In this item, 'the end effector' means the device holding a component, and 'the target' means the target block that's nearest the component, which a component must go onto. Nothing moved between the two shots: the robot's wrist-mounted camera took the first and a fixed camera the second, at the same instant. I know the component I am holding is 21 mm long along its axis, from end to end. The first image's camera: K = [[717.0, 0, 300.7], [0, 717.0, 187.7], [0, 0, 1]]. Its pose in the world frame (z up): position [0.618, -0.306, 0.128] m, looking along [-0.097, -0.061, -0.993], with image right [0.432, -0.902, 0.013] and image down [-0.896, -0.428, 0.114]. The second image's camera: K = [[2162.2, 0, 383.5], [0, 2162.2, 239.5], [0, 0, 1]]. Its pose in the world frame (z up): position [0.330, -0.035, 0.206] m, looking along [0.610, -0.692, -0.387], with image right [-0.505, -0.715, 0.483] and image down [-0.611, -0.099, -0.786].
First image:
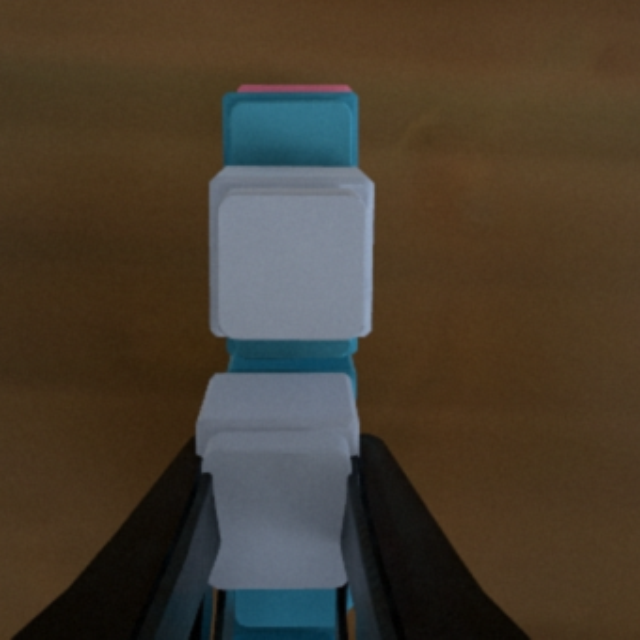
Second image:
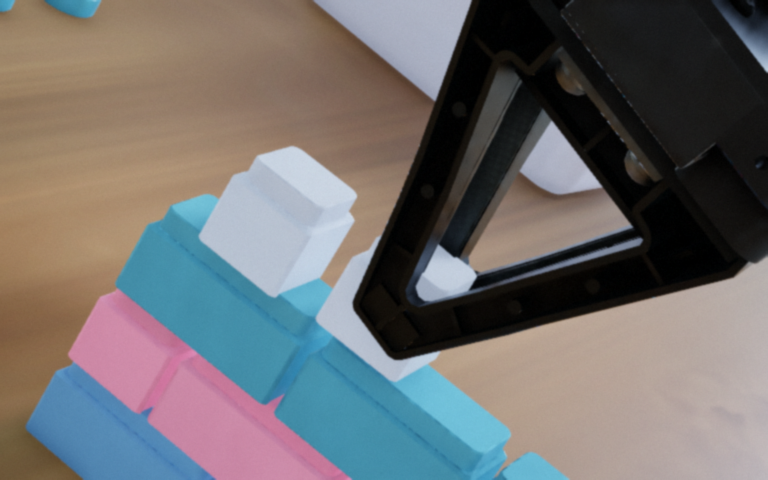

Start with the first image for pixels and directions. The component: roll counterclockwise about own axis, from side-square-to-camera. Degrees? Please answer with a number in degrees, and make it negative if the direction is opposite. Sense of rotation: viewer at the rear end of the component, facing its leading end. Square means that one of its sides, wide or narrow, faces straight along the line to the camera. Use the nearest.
3.2

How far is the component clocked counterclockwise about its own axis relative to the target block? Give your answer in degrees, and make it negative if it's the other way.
0.5

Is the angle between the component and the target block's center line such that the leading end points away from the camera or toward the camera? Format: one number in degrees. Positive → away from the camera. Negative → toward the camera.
-0.1

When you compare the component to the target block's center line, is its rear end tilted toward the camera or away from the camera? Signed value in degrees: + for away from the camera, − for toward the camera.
0.1

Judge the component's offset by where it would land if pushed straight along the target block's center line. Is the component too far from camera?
No

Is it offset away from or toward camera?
Toward

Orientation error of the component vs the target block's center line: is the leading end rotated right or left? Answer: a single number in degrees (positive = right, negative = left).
0.5
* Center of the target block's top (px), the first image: (290, 512)
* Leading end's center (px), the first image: (281, 438)
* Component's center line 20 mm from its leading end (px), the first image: (276, 518)
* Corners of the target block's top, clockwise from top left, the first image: (231, 391), (351, 391), (348, 628), (232, 629)
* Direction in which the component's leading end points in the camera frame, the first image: [0.00, -0.12, 0.99]
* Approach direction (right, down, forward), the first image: [-0.01, -0.11, 0.99]
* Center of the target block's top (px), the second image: (423, 384)
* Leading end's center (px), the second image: (375, 340)
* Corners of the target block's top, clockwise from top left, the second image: (328, 334), (368, 316), (516, 432), (480, 456)
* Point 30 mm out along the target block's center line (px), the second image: (501, 262)
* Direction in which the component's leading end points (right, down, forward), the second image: [-0.48, 0.78, 0.40]
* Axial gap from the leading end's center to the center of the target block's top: 1.8 mm
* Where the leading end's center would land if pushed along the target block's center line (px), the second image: (371, 347)
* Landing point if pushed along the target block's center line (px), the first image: (281, 433)
